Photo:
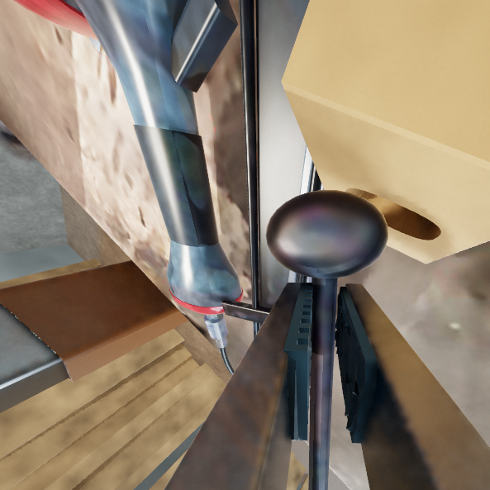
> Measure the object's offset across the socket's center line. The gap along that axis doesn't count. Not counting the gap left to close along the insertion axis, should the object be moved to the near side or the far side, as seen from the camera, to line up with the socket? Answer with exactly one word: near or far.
far
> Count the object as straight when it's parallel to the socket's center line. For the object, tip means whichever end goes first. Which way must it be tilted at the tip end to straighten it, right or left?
right
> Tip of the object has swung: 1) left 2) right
1
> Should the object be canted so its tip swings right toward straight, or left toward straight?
Right
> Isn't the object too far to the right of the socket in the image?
No
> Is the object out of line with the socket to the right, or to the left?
left
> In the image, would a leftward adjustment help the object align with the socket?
No
